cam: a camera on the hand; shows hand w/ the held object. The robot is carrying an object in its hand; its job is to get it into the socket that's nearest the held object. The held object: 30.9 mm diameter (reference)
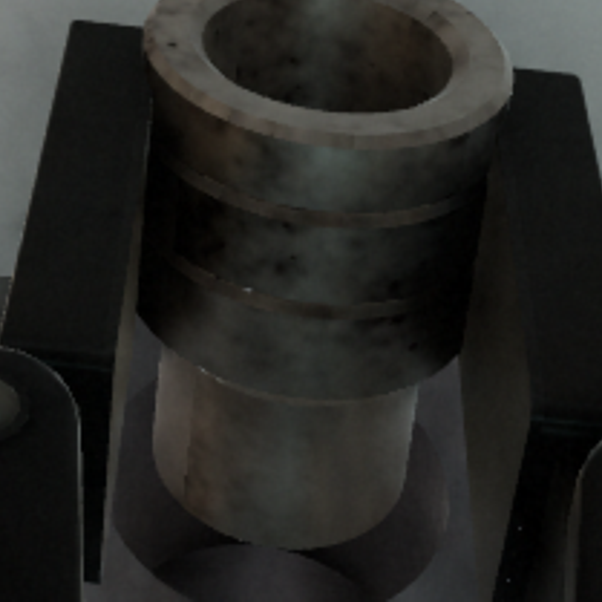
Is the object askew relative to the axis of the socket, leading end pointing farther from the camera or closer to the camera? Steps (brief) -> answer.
If it were straight, the object would be seen about 46° from end-on
It's seen about 49° from end-on
Its rear end leans 49 - 46 = 3° farther from the camera, so its leading end points closer to the camera
So: closer
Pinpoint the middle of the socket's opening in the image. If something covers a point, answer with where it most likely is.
(274, 474)
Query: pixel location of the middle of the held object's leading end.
(278, 456)
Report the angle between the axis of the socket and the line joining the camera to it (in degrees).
46
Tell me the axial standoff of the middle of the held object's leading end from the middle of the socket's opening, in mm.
2.6
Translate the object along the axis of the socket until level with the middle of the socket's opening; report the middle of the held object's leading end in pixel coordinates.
(275, 478)
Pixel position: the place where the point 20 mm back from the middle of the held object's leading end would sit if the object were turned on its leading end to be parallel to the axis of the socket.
(297, 275)
